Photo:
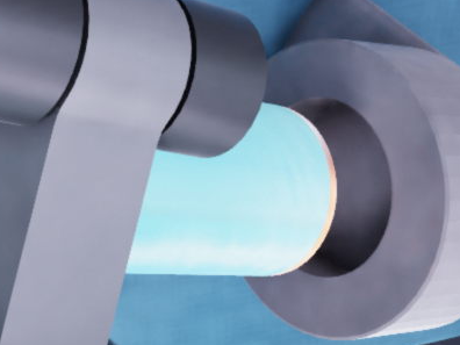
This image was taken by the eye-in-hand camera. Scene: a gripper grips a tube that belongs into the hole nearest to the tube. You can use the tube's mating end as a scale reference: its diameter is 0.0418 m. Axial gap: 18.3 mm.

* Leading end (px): (267, 189)
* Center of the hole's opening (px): (318, 185)
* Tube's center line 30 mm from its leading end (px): (183, 180)
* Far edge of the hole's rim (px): (254, 186)
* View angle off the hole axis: 41°
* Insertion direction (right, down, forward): [0.82, 0.08, 0.56]
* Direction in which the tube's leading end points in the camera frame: [0.77, 0.17, 0.61]
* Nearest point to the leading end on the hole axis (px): (268, 186)
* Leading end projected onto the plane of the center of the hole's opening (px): (317, 188)
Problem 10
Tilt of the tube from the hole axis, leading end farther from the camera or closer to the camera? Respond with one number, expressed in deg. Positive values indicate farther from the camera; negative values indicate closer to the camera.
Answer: 5
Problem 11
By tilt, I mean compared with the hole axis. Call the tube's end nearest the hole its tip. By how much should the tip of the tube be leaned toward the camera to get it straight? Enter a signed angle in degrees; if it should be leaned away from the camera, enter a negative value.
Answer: 5°
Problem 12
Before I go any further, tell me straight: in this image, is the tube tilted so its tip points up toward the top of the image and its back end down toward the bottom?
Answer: No
